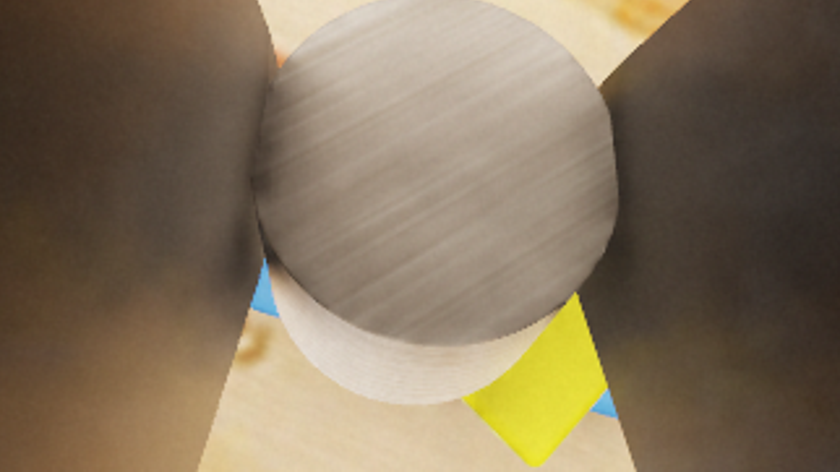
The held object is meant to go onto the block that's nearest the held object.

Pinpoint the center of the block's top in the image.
(521, 256)
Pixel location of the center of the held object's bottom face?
(413, 253)
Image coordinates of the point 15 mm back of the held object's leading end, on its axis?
(424, 207)
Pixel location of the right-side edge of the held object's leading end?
(553, 255)
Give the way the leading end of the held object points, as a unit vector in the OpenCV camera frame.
[-0.08, 0.51, 0.86]
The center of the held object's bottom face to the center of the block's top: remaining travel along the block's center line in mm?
Hard to tell from nearly end-on: about 2 to 15 mm. A side view would help.
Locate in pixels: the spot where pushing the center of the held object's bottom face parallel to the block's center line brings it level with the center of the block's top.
(411, 257)
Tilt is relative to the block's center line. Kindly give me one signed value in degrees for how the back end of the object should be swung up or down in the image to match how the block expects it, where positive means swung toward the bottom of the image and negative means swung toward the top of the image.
+12°
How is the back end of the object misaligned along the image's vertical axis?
Tilted up
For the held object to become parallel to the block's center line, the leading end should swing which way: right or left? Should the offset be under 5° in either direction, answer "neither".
neither
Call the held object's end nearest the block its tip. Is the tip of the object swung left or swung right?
It's swung left.
